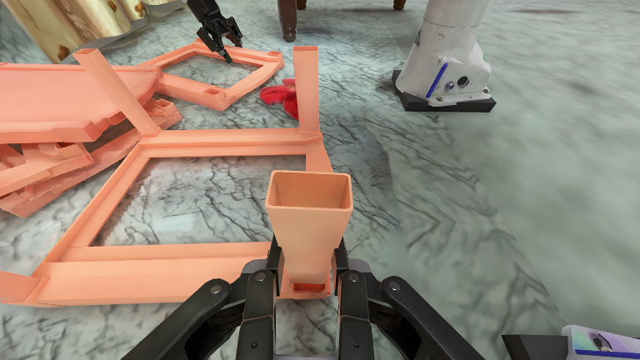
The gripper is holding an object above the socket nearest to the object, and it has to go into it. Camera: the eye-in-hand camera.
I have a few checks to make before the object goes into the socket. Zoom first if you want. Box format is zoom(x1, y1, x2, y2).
zoom(260, 230, 360, 330)
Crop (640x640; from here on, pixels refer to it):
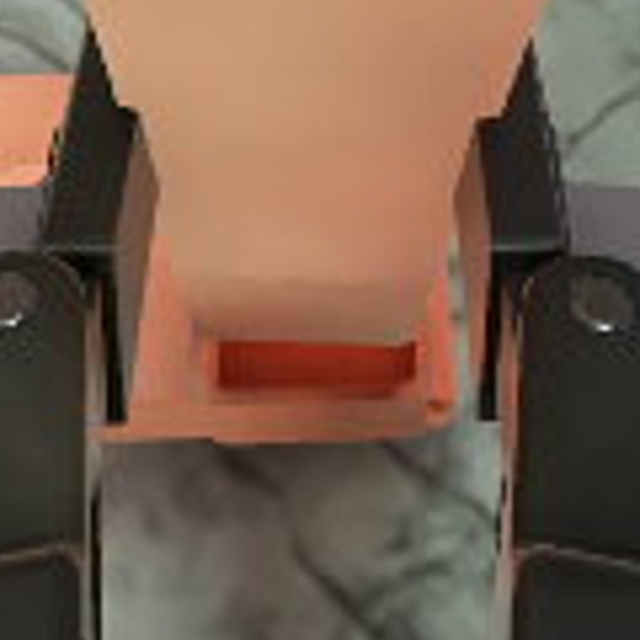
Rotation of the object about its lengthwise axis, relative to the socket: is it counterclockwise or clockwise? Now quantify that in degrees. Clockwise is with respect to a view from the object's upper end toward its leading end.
3° clockwise
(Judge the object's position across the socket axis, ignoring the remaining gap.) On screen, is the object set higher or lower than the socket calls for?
higher
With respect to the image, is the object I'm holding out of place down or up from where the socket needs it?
up
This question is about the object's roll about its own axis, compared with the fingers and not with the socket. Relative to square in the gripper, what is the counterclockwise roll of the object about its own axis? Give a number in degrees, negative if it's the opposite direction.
-2
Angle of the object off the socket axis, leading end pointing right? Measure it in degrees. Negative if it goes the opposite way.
-3
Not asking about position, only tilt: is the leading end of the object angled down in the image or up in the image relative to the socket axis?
Up
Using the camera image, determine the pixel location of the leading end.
[306, 275]
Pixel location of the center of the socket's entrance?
[310, 322]
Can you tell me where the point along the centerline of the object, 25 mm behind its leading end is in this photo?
[308, 237]
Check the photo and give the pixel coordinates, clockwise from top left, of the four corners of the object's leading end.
[203, 209], [415, 216], [415, 345], [191, 338]
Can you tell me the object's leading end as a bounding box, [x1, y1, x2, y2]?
[191, 209, 415, 345]
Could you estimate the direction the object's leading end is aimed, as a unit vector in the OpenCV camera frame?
[-0.05, 0.60, 0.80]
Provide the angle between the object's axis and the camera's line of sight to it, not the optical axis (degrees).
12
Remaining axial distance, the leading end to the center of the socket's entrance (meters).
Can't tell exactly when looking along the axis: roughly 0.0000 to 0.0170 m. A look from the side would help.
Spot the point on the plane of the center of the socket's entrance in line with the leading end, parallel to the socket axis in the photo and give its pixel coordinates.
[309, 291]
